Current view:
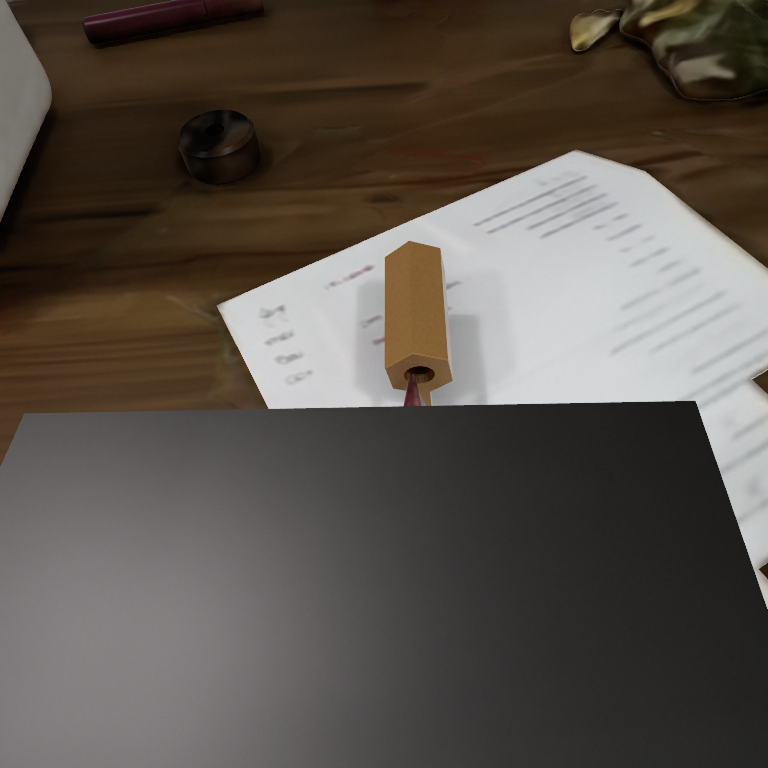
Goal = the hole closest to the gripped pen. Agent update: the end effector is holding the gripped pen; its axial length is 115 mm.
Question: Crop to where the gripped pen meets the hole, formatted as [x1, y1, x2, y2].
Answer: [360, 330, 460, 430]
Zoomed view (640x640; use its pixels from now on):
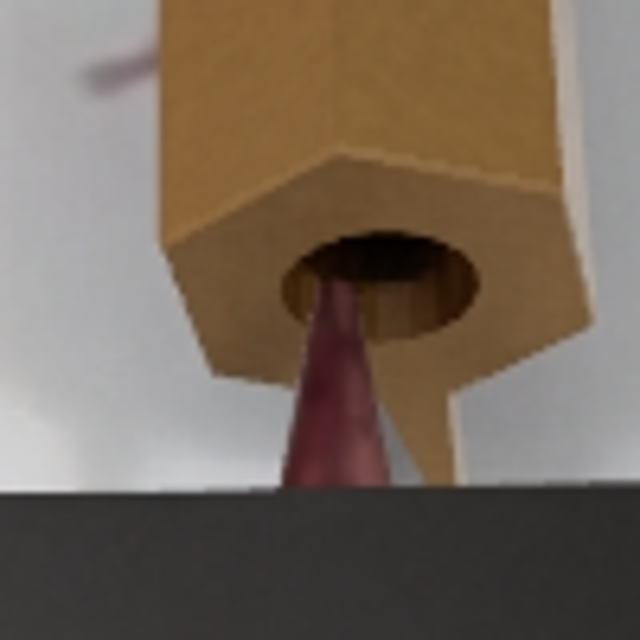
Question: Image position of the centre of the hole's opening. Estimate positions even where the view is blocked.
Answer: (380, 288)
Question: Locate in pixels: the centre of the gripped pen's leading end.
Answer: (334, 280)
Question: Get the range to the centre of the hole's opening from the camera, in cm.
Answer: 20.8 cm
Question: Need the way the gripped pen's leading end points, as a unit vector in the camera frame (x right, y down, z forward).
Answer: [0.02, -0.86, 0.51]
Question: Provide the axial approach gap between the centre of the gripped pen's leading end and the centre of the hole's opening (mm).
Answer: 2.5 mm
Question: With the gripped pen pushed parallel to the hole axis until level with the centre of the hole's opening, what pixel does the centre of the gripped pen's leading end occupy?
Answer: (333, 241)
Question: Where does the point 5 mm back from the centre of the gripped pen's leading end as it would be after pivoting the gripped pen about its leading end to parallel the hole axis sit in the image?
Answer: (337, 360)
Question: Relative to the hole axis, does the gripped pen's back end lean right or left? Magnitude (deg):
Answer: Left, 1.2°
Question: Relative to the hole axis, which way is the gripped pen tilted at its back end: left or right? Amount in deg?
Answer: Left, 1.2°
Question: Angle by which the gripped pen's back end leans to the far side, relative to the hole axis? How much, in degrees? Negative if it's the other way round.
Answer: 3.6
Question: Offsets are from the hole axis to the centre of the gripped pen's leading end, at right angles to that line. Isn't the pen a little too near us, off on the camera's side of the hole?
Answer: Yes
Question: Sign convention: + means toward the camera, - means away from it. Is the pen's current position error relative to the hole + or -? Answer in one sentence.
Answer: The error is +.
